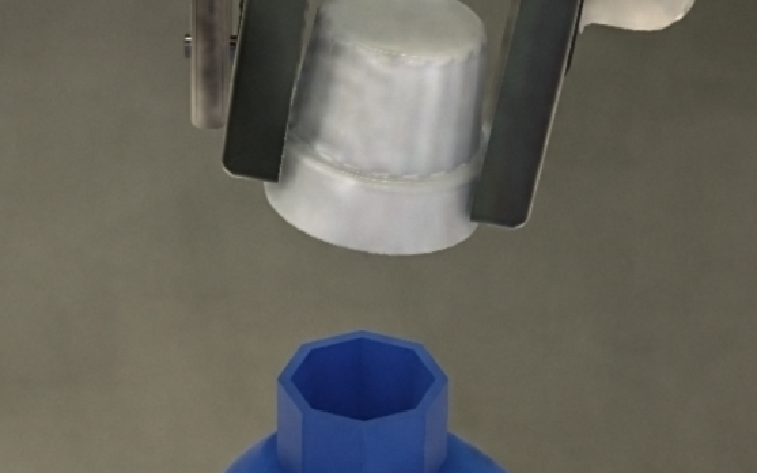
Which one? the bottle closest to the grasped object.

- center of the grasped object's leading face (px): (371,202)
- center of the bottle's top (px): (362,377)
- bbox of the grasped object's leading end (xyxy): [263, 149, 479, 257]
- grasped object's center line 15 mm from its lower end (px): (392,86)
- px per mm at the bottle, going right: 8.7
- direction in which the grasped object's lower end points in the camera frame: [-0.15, 0.87, 0.48]
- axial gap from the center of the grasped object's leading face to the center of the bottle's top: 25 mm
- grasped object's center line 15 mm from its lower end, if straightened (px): (372,89)
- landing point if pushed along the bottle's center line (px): (371,387)
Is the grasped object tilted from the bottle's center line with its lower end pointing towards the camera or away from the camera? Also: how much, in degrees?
4 deg towards
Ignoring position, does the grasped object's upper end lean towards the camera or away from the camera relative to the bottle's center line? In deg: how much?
4 deg away
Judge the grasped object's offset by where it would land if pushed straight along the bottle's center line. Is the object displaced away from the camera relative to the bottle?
No
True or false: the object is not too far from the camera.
True
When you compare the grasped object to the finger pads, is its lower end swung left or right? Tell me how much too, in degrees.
1 deg right
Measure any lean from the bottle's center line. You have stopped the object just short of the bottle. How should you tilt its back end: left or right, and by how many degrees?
Left, 9°
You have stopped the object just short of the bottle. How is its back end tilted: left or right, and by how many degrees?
Right, 9°
